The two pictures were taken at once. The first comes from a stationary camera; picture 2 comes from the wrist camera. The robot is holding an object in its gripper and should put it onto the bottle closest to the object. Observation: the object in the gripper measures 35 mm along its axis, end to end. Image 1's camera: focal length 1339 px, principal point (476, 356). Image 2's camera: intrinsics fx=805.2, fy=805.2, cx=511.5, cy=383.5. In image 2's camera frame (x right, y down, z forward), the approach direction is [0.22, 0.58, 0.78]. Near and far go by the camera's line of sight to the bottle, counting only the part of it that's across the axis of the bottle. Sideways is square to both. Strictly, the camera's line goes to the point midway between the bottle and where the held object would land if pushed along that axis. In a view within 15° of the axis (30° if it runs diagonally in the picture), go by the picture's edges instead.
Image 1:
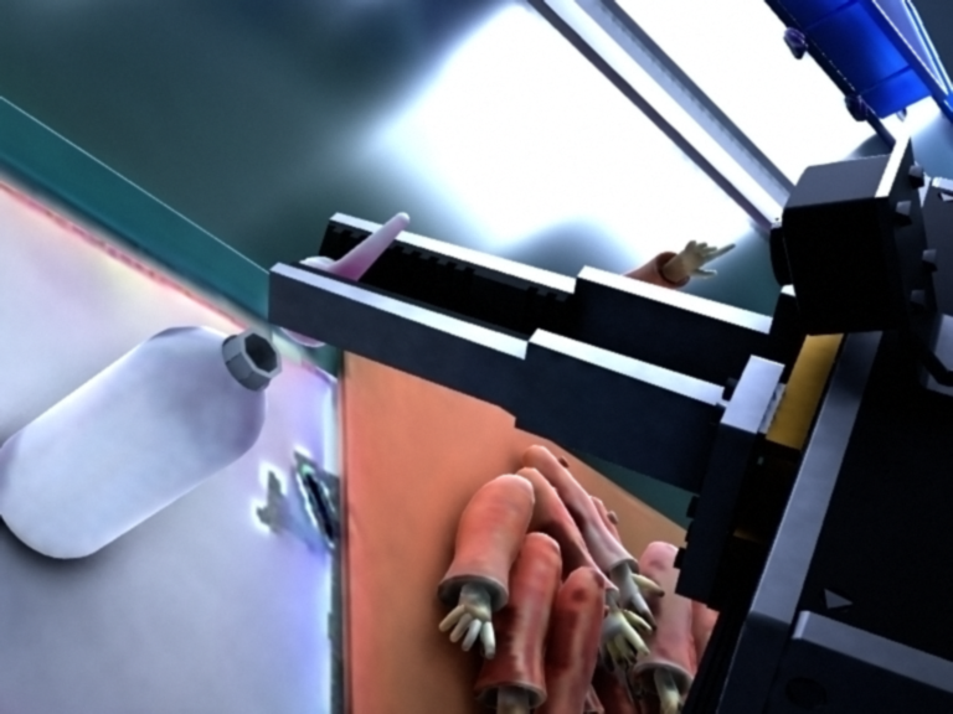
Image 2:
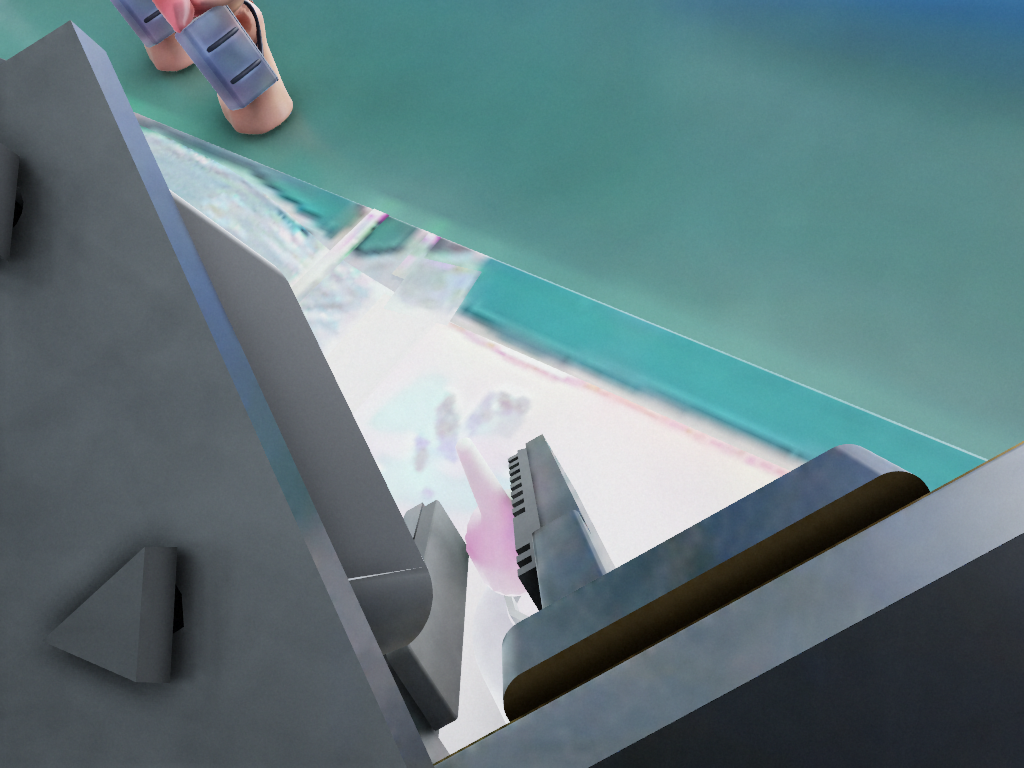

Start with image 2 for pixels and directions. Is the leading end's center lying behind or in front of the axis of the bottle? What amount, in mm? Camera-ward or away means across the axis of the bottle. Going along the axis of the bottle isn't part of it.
1.6 mm behind
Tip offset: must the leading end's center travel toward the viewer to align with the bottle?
Yes
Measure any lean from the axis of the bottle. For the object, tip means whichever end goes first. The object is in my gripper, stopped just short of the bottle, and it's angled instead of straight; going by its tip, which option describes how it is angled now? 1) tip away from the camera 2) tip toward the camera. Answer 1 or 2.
2
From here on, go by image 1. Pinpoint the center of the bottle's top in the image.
(261, 353)
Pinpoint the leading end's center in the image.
(299, 316)
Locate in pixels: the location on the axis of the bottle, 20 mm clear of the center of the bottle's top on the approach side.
(325, 308)
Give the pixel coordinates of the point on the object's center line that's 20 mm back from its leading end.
(357, 261)
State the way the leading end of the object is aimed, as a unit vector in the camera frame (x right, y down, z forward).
[-0.67, 0.55, 0.50]
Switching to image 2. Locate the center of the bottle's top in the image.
(534, 593)
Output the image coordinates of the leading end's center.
(520, 557)
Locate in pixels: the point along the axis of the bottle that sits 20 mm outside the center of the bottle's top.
(512, 550)
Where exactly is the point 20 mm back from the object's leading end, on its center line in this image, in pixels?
(488, 497)
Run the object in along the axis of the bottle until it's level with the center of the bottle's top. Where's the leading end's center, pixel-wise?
(534, 584)
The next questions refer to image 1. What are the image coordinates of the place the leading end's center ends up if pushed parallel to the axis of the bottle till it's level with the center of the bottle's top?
(257, 345)
